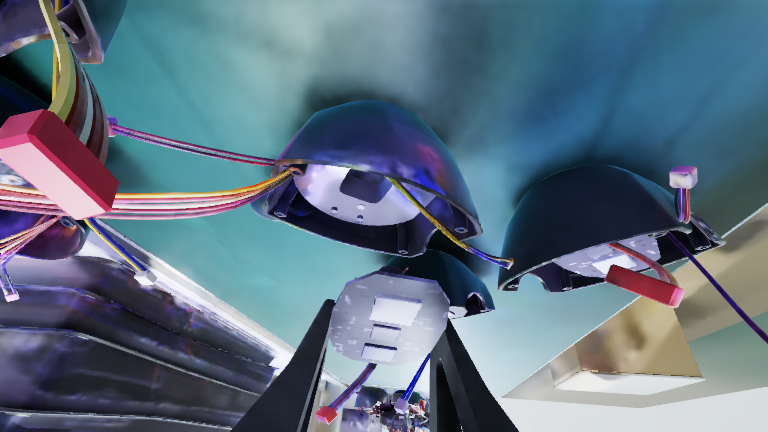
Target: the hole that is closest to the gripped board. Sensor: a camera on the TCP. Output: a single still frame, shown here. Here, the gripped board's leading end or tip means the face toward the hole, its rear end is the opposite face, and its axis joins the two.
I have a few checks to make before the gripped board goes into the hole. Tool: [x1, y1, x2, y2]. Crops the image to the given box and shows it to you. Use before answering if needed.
[260, 110, 500, 350]
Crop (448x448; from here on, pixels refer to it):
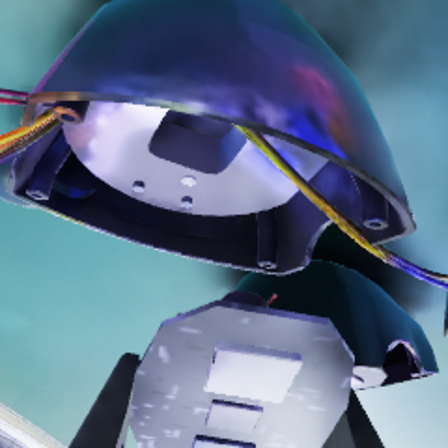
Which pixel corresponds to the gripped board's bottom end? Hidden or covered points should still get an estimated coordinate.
(243, 304)
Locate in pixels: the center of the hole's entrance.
(196, 142)
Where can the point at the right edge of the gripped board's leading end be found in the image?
(269, 307)
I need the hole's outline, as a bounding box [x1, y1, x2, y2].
[142, 101, 254, 178]
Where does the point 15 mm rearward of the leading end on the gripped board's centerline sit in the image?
(239, 362)
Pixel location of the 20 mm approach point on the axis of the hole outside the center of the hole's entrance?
(186, 211)
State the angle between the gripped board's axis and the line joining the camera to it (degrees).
53.4
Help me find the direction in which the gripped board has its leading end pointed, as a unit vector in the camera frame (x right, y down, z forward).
[0.07, -0.69, 0.72]
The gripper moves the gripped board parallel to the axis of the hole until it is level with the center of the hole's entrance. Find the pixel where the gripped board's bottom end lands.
(253, 176)
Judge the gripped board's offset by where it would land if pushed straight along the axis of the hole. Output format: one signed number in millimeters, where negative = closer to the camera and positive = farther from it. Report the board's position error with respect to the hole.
11.1
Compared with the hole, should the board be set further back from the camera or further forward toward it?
Further forward
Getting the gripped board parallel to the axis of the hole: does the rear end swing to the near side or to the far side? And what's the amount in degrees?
12.0° to the far side
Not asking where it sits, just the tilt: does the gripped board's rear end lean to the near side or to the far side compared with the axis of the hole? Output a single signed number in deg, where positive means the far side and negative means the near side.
-12.0
